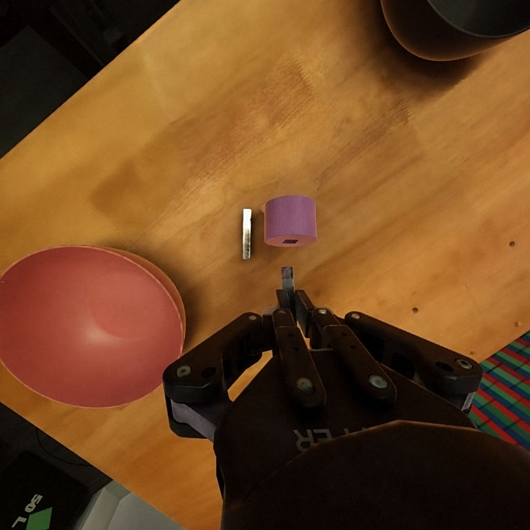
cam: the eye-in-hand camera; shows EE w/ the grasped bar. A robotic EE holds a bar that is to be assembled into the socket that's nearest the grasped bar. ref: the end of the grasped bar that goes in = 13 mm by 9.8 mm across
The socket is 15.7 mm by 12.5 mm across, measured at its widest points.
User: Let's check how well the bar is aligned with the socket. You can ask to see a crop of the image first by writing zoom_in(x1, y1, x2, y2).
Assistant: zoom_in(240, 220, 340, 320)
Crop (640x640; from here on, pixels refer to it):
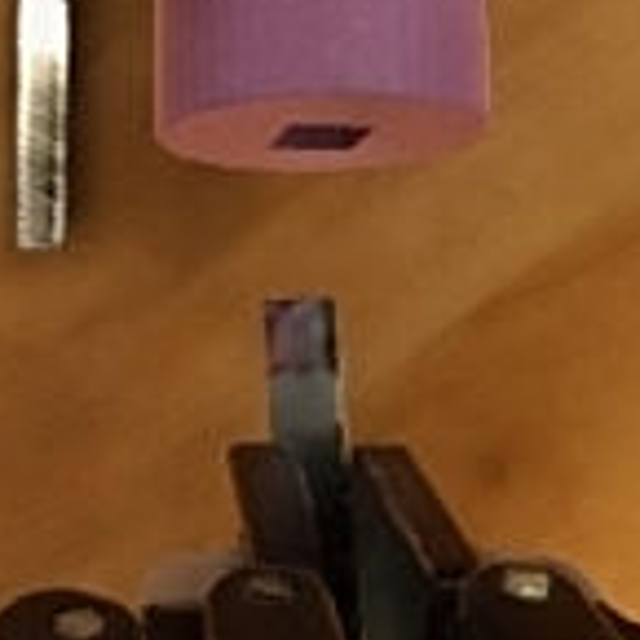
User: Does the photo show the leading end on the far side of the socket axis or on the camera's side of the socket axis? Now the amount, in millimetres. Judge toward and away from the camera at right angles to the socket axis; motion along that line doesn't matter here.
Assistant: Can't tell exactly from this view: probably between 8.0 mm to the camera's side and 4.0 mm to the far side. A closer look or another angle would help.
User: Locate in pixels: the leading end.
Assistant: (301, 309)
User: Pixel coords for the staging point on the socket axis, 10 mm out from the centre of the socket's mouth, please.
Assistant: (322, 207)
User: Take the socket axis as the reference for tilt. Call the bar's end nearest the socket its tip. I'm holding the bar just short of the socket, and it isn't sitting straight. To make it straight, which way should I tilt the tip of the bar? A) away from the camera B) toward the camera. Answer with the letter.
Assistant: B
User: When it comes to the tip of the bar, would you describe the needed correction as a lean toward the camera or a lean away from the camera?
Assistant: Toward
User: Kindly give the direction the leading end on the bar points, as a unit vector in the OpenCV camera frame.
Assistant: [-0.02, -0.96, 0.27]
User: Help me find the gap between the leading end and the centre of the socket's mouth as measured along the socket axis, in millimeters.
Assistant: 24.5 mm
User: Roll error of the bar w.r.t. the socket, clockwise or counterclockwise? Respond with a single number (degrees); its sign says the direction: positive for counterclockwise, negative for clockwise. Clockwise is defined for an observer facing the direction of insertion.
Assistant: +17
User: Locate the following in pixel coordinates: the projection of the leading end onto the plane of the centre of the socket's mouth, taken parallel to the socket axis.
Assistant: (298, 133)
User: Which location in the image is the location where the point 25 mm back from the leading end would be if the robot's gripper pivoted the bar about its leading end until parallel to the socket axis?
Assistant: (305, 494)
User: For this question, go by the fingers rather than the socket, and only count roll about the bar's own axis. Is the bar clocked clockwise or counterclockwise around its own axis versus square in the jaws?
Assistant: Counterclockwise
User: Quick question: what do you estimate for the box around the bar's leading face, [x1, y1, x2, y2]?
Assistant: [262, 294, 339, 322]
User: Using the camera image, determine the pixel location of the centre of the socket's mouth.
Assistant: (320, 137)
